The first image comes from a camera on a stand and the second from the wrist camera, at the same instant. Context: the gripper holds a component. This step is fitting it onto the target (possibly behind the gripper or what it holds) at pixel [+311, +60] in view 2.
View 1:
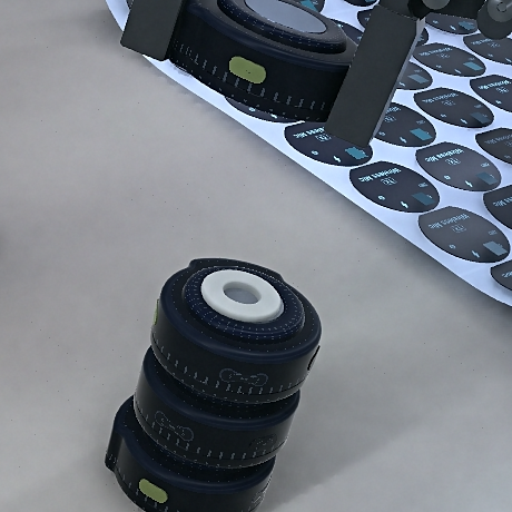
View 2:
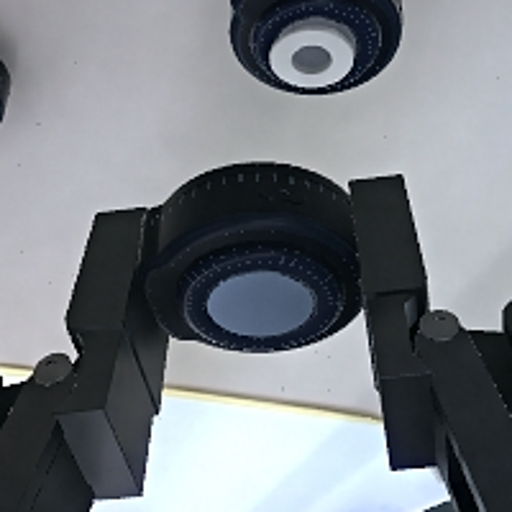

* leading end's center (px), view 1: (256, 80)
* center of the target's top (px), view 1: (242, 291)
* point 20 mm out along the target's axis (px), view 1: (270, 194)
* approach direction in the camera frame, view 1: [-0.26, 0.80, 0.54]
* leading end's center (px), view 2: (253, 235)
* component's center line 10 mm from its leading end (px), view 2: (253, 293)
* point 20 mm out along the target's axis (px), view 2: (313, 154)
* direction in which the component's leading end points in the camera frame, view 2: [-0.02, -0.69, 0.72]
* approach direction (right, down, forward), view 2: [0.01, -0.79, 0.62]
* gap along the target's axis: 0.0366 m
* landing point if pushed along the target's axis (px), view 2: (259, 48)
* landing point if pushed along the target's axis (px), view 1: (205, 264)

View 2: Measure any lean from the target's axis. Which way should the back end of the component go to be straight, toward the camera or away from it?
Away from the camera, by 7.9°.

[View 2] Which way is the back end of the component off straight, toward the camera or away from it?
Toward the camera, by 7.9°.

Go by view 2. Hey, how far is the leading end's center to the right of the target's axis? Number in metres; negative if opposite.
-0.0087

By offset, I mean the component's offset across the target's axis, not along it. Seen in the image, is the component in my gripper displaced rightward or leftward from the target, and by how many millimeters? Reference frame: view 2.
Leftward, 8.7 mm

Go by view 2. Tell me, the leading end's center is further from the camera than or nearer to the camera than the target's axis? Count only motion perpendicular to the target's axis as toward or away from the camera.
nearer

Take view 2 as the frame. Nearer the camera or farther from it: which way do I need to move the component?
Farther from it.

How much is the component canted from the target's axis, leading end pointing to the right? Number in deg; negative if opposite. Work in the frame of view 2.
-1.8

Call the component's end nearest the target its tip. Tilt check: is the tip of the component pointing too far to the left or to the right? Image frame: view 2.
left

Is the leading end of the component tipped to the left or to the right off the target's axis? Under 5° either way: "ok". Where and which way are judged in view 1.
ok

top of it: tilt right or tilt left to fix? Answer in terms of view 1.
left

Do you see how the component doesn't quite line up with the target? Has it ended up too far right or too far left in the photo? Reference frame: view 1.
It's ended up too far left.

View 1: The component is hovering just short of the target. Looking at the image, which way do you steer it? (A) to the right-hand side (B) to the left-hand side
A
